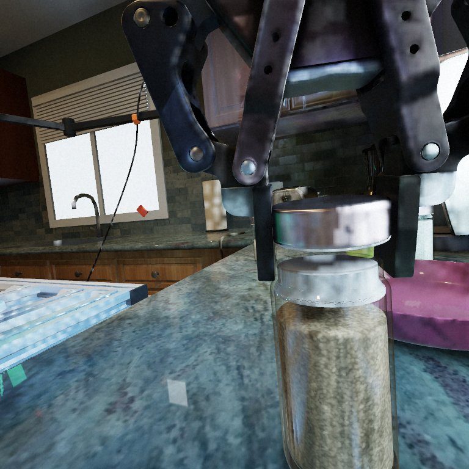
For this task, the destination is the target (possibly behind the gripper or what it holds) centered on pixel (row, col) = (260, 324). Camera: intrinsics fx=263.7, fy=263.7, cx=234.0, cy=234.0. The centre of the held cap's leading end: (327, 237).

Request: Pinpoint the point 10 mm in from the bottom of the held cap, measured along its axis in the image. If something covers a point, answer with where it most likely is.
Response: (326, 212)

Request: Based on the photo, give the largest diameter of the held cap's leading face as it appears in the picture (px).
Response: 119 px

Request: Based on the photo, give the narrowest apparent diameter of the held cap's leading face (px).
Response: 27 px

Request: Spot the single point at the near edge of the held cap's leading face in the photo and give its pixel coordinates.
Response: (328, 252)

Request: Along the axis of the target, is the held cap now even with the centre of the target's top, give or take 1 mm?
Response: no

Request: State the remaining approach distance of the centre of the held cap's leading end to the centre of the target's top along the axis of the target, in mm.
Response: 8.5 mm

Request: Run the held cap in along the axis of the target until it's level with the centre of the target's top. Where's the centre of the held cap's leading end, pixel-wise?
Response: (328, 257)

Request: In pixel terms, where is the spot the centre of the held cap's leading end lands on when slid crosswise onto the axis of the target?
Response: (323, 238)

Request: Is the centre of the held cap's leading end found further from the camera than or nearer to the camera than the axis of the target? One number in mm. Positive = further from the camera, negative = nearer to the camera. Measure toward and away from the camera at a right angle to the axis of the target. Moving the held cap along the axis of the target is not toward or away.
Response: 5.2

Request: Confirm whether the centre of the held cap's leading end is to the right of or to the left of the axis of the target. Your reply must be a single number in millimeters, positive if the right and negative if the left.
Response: 1.4

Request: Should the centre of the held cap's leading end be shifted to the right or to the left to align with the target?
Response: left

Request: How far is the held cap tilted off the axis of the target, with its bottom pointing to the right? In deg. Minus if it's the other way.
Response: -0.3

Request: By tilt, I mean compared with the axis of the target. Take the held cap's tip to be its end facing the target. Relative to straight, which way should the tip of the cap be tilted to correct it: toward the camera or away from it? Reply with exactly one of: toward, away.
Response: toward

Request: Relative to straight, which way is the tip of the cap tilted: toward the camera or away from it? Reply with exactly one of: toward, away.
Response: away
